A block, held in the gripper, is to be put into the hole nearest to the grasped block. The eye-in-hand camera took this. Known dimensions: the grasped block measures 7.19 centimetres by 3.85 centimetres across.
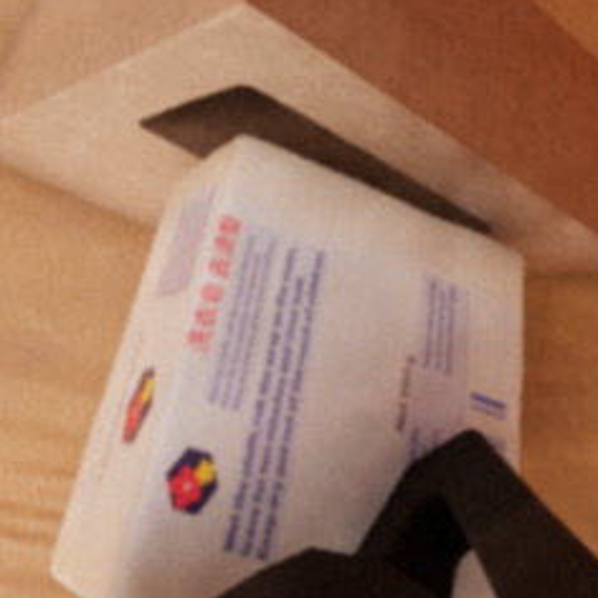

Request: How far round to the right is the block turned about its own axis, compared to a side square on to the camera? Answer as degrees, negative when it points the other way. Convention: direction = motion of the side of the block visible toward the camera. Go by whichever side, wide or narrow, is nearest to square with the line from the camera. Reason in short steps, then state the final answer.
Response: Across its leading end, its midline runs from (205, 152) to (468, 259)
Square to the camera, that would run from (194, 180) to (504, 240)
So it's rolled about 29° to the right
Final answer: 29
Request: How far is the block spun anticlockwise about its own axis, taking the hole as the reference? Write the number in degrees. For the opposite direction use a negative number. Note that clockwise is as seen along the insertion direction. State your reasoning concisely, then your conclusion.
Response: Across its leading end, its midline runs from (205, 152) to (468, 259)
Matched to the hole, that would run from (224, 143) to (444, 263)
So it's rolled about 13° anticlockwise
Final answer: 13
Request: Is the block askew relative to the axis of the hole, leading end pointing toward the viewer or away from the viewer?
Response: away
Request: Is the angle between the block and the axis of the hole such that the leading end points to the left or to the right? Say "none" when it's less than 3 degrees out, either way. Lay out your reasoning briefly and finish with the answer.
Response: Leading end at (345, 209)
50 mm back along its center line: (302, 476)
If it were straight, that would be at (298, 475)
The difference has a component of 3.3 px to the right
At about 5.55 px/mm, that's 3.3 / 5.55 = 0.6 mm
Its rear end leans asin(0.6 / 50) = 1° that way, so its leading end points to the left
Final answer: none
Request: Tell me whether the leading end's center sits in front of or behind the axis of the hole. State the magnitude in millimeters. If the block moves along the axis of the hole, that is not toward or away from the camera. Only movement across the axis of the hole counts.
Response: 8.0 mm behind
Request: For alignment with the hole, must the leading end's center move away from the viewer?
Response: no
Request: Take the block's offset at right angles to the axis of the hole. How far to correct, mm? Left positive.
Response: 6.8 mm
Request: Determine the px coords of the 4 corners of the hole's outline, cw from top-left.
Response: (130, 122), (247, 80), (500, 230), (368, 242)
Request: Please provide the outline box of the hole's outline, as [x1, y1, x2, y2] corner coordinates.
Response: [130, 80, 500, 242]
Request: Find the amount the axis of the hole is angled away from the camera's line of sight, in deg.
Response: 70
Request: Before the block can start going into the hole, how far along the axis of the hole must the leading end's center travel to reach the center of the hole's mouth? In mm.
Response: 2.9 mm
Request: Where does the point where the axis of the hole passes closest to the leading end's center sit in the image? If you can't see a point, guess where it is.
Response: (317, 191)
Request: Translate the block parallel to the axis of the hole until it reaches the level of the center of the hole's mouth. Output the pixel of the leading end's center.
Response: (347, 196)
